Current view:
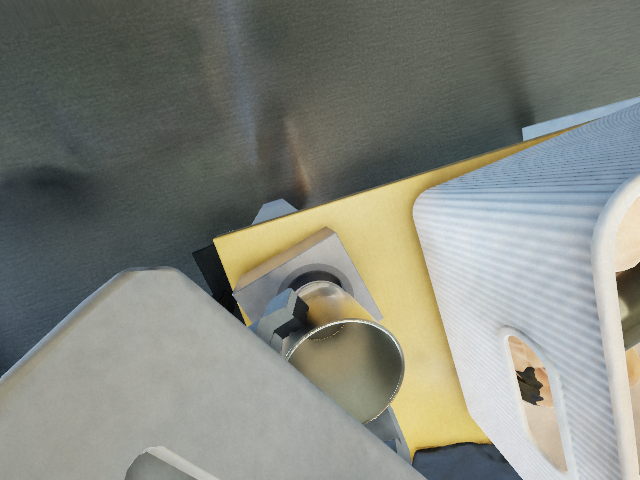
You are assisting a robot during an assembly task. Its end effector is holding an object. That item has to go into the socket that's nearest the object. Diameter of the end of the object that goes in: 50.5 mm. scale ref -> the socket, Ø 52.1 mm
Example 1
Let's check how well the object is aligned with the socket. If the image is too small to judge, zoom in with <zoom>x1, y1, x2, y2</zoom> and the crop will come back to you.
<zoom>270, 250, 440, 420</zoom>
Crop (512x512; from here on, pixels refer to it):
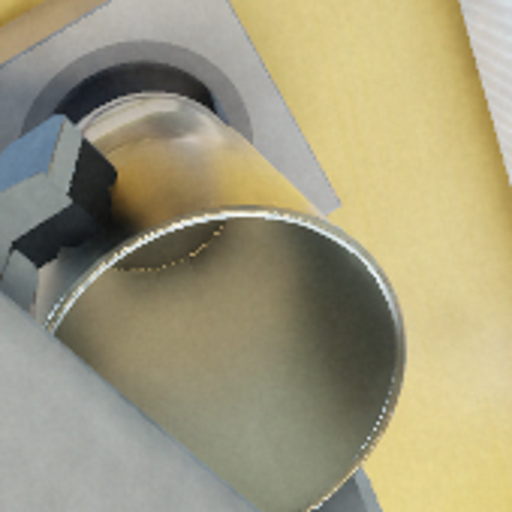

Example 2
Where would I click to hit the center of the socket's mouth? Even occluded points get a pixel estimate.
(137, 156)

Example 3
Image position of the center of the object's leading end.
(145, 180)

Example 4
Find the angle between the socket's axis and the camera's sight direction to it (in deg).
25°

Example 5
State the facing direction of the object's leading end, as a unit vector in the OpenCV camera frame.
[-0.18, -0.21, 0.96]

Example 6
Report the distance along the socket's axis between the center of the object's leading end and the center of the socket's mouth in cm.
1.36 cm

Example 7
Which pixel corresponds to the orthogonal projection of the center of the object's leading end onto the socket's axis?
(146, 178)

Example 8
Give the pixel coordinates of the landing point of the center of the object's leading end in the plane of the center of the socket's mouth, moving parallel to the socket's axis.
(137, 158)

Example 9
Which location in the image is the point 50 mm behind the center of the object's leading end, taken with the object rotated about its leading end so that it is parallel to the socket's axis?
(190, 295)

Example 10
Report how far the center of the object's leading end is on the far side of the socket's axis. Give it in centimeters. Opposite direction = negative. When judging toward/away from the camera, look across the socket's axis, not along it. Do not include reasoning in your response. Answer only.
0.04

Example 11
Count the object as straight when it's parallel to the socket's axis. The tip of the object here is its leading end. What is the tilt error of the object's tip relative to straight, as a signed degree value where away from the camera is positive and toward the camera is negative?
-3°

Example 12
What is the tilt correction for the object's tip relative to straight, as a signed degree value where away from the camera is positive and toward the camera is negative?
+3°
